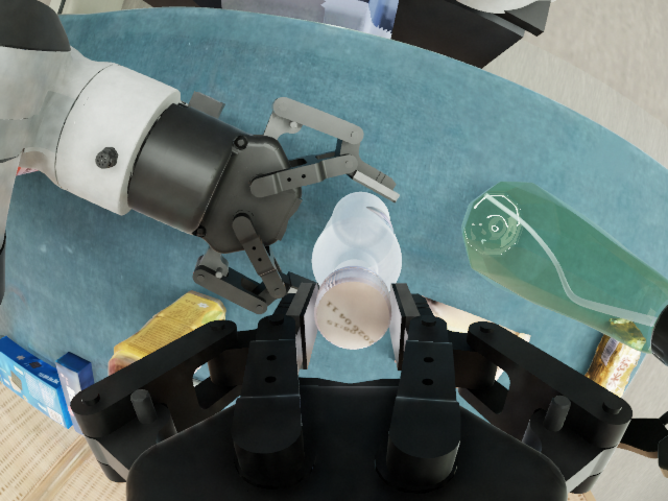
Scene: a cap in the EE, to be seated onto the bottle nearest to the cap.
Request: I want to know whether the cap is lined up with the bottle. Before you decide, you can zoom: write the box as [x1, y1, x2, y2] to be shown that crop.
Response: [290, 240, 420, 370]
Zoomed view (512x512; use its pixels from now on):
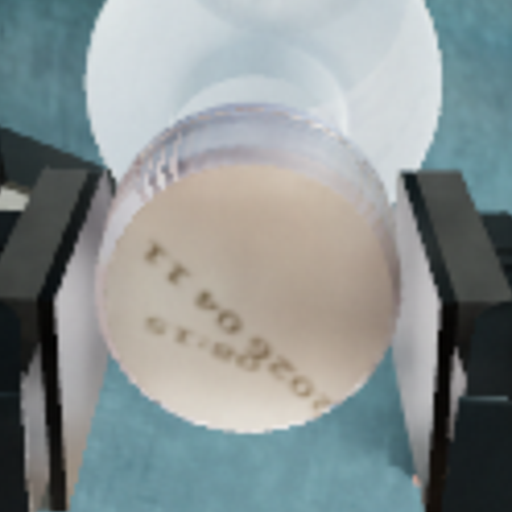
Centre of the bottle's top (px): (255,166)
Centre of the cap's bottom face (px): (251,241)
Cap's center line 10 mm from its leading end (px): (250,271)
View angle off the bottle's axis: 19°
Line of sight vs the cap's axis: 19°
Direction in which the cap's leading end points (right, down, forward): [0.06, -0.18, 0.98]
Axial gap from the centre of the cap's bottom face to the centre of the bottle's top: 0.0275 m
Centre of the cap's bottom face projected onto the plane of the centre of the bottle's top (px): (257,162)
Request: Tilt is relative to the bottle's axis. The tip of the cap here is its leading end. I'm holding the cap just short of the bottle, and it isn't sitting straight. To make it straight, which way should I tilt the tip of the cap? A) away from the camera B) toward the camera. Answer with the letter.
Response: B
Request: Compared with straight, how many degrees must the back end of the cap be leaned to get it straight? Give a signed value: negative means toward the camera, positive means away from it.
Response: +4°
